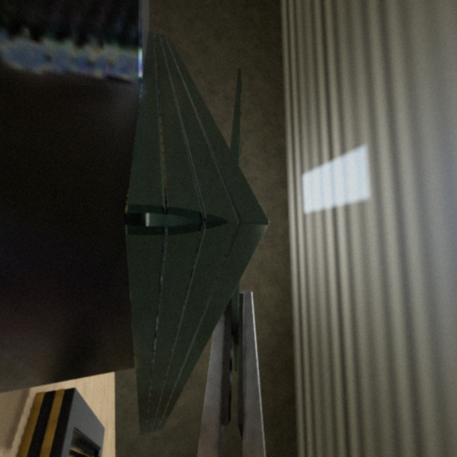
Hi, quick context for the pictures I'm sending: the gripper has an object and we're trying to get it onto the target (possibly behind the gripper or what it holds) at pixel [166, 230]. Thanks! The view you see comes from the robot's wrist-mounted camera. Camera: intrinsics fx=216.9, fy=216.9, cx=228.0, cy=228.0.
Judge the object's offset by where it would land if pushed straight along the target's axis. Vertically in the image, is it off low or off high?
High
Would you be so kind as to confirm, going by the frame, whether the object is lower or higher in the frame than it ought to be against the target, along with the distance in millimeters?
Higher, 9.1 mm
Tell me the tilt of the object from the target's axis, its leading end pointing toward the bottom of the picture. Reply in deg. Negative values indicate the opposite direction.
1
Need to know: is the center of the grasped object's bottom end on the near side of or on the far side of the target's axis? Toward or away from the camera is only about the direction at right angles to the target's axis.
far side
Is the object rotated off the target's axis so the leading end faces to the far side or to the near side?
far side
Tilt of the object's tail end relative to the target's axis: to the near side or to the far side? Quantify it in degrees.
near side, 24 degrees
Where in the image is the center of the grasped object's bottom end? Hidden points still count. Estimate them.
[236, 217]
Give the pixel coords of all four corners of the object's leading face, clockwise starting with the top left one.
[238, 68], [238, 223], [234, 371], [226, 184]
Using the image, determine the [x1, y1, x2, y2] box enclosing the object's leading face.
[226, 68, 238, 371]
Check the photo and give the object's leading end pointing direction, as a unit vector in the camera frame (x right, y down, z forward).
[-1.00, -0.01, 0.06]
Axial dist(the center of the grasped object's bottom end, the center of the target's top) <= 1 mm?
no
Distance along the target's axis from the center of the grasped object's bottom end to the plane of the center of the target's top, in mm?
51.4 mm
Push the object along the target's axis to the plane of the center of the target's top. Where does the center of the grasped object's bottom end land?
[164, 215]
